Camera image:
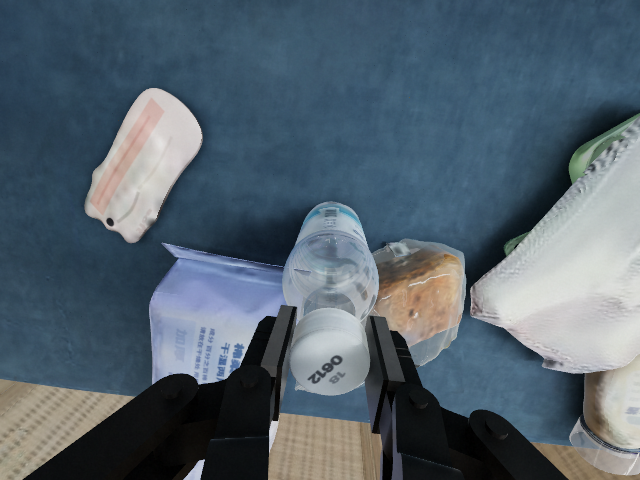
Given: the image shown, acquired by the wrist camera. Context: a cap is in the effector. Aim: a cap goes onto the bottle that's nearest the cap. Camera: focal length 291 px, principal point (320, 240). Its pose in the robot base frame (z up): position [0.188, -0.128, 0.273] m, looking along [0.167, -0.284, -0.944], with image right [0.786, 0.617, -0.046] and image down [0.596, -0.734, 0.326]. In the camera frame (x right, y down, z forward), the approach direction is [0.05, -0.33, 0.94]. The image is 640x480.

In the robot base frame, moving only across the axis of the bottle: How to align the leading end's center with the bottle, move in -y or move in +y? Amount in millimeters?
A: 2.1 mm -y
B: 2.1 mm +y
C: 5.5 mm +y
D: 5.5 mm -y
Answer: A
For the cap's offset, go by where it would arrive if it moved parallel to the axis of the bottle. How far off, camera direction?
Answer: 2.3 mm too close to the camera.
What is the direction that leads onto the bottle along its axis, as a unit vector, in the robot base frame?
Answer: [0.00, 0.00, -1.00]
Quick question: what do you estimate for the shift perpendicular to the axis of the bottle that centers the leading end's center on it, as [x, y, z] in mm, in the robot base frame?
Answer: [1.1, -2.1, 0.0]
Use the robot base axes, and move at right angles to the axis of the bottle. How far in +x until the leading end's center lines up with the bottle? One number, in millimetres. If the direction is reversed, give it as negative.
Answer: 1.1
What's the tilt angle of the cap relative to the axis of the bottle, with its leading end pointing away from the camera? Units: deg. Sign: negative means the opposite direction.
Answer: 0
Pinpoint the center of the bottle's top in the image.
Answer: (328, 329)
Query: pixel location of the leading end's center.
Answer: (329, 337)
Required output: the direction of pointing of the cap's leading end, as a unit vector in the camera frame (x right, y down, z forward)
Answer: [0.04, -0.32, 0.95]
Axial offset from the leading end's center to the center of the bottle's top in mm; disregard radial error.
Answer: 9.1 mm
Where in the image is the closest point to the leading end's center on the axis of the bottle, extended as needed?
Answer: (328, 342)
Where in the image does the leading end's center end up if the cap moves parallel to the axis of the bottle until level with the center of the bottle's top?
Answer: (329, 324)
